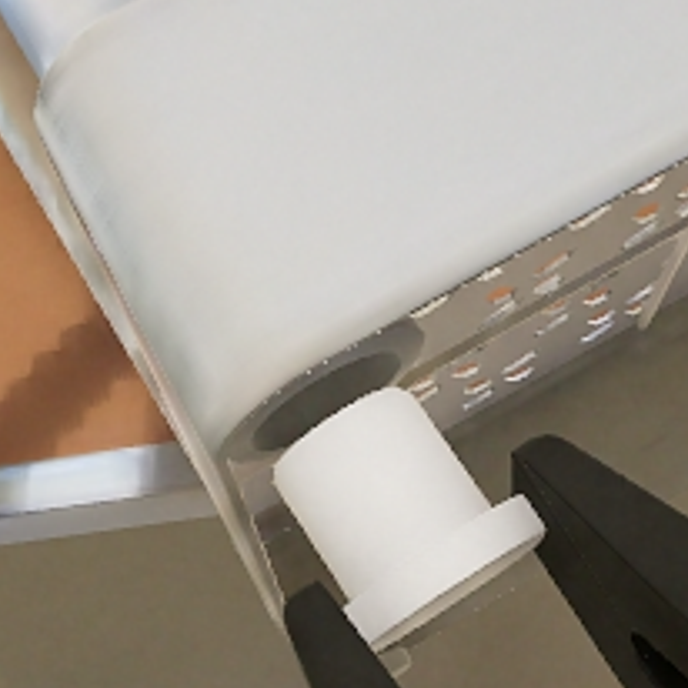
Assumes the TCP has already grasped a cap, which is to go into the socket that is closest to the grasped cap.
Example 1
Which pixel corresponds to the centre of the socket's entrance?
(326, 401)
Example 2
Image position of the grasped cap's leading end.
(336, 430)
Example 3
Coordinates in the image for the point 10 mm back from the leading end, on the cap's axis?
(407, 535)
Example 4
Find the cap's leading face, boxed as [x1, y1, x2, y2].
[267, 382, 405, 476]
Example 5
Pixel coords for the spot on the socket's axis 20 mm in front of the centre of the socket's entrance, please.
(457, 617)
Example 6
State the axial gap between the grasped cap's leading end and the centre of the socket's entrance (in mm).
3 mm
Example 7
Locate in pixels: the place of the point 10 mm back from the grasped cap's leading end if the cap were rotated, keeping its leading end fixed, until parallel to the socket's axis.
(401, 537)
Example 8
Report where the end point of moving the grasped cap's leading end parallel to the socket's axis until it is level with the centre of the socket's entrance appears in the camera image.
(320, 403)
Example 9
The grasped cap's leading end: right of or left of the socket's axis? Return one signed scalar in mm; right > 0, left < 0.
0
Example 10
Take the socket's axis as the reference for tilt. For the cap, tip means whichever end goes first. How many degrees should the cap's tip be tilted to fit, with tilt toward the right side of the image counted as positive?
3°
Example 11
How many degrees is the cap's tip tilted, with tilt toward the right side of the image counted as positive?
-3°
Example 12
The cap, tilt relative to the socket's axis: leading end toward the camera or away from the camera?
Toward
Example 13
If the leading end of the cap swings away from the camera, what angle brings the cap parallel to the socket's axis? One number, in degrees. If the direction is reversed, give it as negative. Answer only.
3
